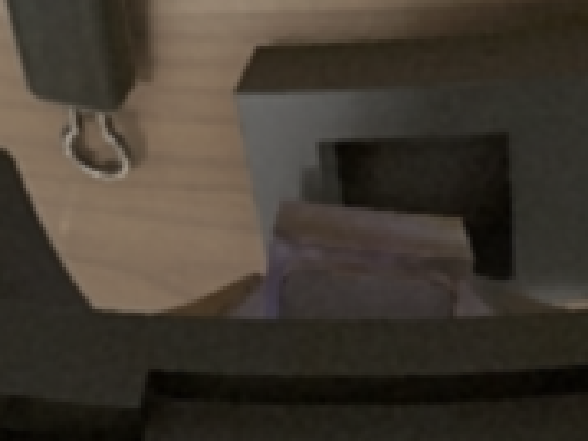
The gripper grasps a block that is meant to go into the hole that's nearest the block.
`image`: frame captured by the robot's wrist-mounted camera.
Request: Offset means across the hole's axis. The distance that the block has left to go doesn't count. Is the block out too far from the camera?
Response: Yes
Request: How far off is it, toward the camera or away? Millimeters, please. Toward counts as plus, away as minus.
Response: -11.0 mm
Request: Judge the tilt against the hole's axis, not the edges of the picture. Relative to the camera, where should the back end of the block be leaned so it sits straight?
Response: Away from the camera
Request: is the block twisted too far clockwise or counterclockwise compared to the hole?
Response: clockwise
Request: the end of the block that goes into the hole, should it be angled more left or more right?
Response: right
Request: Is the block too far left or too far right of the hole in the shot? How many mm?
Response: Left, 8.6 mm
